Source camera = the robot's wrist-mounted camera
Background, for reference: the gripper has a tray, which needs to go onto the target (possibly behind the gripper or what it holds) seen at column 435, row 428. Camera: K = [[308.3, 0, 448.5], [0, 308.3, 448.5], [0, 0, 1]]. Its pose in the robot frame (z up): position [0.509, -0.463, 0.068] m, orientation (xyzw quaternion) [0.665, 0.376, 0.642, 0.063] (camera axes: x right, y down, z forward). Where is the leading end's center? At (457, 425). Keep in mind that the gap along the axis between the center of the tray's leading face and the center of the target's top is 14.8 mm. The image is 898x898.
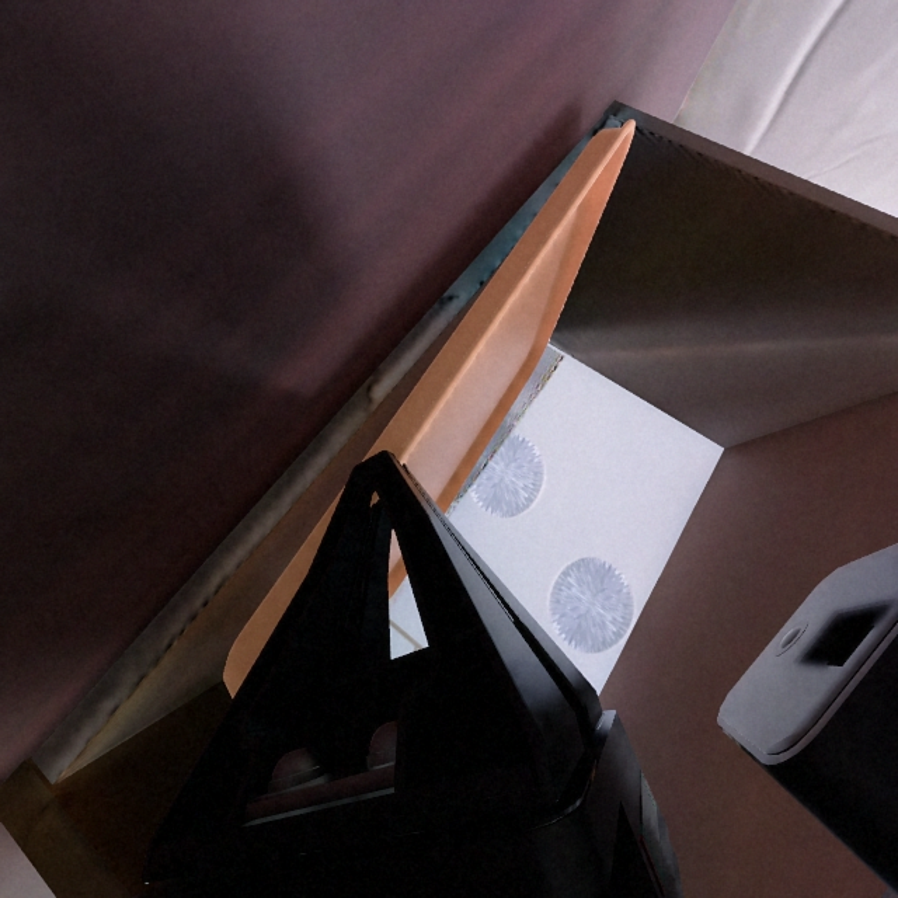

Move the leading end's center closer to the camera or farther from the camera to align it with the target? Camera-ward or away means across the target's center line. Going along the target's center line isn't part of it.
Farther

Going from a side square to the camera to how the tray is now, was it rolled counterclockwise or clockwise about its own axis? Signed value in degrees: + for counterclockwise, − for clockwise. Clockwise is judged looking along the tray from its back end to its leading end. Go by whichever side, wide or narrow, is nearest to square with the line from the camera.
-16

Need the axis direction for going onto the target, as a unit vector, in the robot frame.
[0.00, 0.00, -1.00]

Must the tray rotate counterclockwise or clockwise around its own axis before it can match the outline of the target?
Clockwise

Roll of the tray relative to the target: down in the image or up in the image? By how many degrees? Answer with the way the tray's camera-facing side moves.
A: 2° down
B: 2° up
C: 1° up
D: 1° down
A

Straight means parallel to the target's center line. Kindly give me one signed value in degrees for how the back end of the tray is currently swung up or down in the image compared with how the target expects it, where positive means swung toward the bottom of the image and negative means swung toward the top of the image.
-4°

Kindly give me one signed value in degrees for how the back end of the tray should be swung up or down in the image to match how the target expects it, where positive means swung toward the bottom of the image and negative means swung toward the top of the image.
+4°

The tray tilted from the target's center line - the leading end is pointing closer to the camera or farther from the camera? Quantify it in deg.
1° farther

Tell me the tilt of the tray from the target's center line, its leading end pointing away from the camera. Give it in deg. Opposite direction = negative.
1

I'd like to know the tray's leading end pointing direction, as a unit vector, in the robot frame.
[0.05, -0.06, -1.00]

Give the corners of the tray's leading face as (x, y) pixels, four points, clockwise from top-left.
(607, 111), (528, 353), (380, 585), (192, 694)

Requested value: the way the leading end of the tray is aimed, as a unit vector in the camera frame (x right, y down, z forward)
[-0.84, -0.50, 0.19]

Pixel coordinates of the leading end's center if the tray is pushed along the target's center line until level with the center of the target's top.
(440, 413)

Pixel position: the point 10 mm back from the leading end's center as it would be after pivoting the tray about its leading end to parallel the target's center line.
(469, 433)
